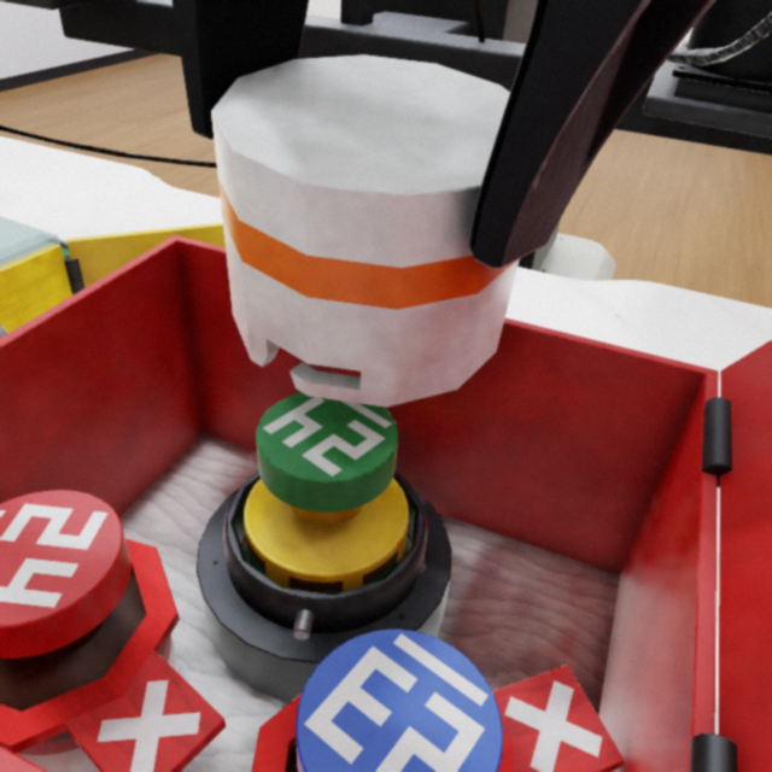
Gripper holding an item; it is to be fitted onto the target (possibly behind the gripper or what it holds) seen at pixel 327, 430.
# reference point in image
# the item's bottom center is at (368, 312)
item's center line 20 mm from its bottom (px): (373, 240)
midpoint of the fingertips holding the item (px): (367, 179)
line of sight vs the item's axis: 52.1°
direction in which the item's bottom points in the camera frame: [-0.07, 0.72, 0.69]
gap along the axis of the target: 19.7 mm
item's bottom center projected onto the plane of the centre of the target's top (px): (365, 378)
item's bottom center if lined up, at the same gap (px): (328, 360)

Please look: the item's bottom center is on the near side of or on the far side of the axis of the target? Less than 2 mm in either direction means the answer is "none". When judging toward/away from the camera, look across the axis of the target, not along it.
far side

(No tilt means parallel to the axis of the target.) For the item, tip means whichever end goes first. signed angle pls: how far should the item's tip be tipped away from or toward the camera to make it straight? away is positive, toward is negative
-7.6°

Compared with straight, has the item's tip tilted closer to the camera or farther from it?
Farther from the camera.

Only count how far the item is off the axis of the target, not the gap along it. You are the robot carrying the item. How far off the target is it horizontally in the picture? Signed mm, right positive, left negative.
+8.7 mm
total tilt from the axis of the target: 7.6°
